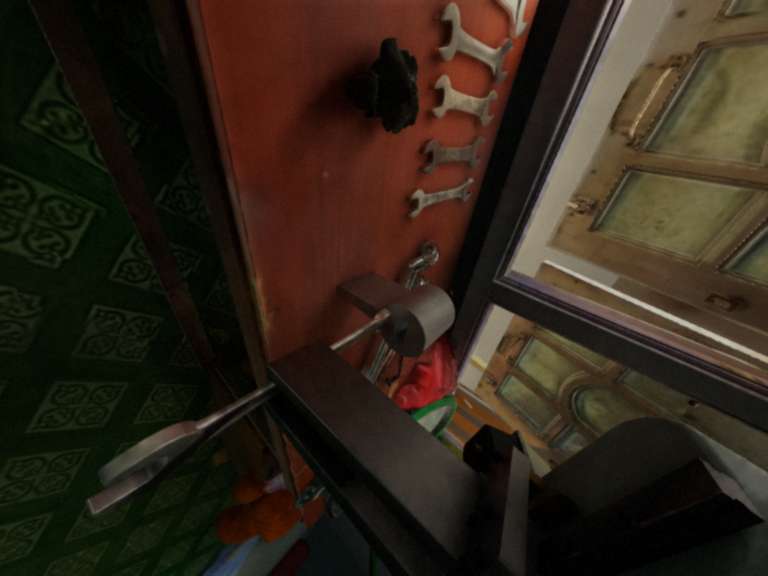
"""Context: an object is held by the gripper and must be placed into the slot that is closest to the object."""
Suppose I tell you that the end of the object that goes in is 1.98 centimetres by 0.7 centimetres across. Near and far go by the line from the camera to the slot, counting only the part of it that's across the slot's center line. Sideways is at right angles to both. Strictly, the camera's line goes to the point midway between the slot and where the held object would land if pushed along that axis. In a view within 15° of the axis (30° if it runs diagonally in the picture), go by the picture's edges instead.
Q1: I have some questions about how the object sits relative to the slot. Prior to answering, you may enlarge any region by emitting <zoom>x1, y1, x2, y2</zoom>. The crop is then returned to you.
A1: <zoom>300, 270, 440, 410</zoom>
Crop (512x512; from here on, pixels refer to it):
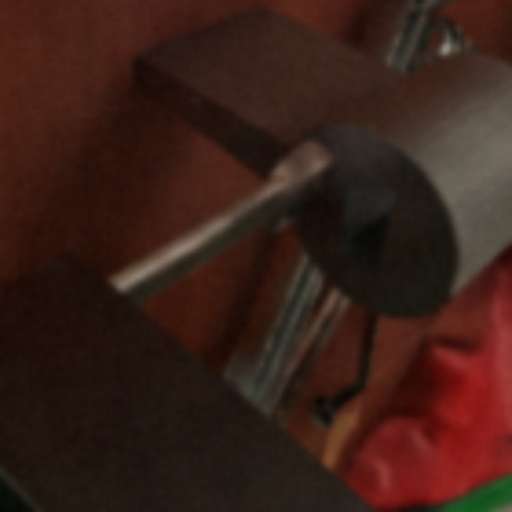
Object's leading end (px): [317, 172]
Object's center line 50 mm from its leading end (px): [165, 266]
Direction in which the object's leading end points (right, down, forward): [0.51, -0.21, 0.83]
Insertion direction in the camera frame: [0.65, -0.32, 0.69]
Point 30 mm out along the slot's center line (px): [266, 294]
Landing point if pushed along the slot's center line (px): [323, 168]
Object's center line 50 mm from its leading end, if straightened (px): [131, 288]
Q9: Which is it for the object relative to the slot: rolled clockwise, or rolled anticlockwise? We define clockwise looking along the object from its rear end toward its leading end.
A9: Clockwise
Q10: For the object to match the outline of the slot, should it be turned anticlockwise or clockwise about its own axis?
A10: Anticlockwise
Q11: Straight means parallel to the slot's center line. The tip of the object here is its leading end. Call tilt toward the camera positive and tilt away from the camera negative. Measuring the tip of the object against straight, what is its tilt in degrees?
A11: -13°
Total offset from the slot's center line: 14 mm
